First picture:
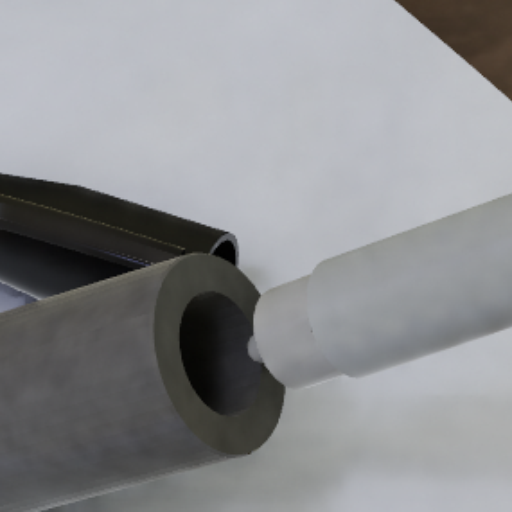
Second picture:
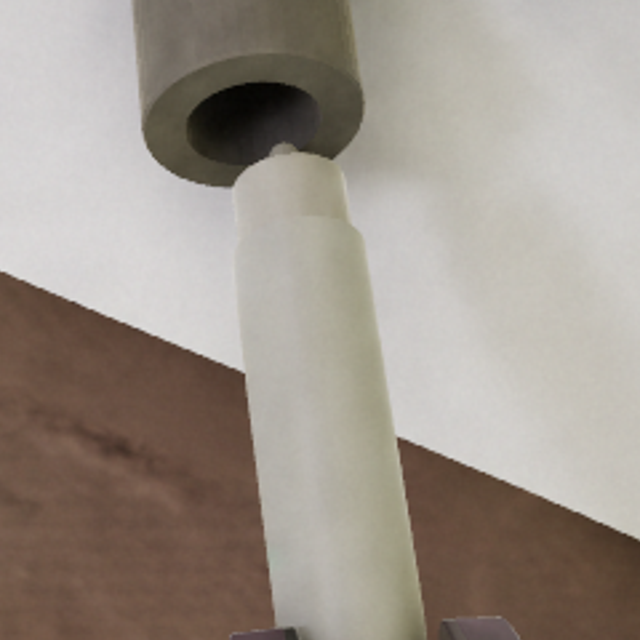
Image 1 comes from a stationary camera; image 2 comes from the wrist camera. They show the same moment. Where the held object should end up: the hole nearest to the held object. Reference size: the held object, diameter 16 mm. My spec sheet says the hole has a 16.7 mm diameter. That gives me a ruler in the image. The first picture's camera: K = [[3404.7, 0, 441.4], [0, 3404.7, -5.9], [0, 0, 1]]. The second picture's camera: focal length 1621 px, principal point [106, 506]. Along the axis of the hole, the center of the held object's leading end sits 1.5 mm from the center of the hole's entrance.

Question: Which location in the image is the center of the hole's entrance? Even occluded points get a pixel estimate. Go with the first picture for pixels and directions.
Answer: [220, 353]

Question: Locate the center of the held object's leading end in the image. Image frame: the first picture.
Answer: [250, 351]

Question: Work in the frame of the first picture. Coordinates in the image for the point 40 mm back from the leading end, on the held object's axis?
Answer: [492, 268]

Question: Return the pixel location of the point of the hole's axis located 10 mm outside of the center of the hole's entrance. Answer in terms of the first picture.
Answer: [280, 336]

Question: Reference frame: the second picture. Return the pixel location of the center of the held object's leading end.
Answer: [282, 146]

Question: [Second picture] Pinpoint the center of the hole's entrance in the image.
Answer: [253, 125]

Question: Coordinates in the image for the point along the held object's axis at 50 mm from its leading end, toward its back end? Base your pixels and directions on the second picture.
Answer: [332, 511]

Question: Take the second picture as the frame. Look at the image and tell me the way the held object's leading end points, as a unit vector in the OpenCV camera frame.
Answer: [-0.06, -0.90, 0.43]

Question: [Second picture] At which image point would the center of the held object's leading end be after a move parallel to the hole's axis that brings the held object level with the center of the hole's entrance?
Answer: [281, 136]

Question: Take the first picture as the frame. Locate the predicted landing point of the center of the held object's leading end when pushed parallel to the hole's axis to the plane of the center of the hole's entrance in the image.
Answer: [242, 353]

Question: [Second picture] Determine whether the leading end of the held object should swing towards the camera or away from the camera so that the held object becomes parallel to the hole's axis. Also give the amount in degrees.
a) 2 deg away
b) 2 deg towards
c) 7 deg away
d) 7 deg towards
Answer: b

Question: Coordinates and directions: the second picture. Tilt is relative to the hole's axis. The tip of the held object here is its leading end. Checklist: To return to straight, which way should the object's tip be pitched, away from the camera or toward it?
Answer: The tip should be pitched 2° toward the camera.

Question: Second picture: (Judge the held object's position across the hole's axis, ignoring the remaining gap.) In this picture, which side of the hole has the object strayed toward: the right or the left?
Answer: It has strayed toward the right.

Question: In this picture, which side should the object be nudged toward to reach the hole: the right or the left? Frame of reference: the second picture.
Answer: It should be nudged toward the left.

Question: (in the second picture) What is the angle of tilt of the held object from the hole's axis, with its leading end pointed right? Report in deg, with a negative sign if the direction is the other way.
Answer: -1

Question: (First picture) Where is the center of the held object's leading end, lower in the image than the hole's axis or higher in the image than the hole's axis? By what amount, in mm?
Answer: Lower, 1 mm

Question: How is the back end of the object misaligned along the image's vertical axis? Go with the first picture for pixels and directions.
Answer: Tilted up

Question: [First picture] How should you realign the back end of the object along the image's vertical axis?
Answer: Tilt it down
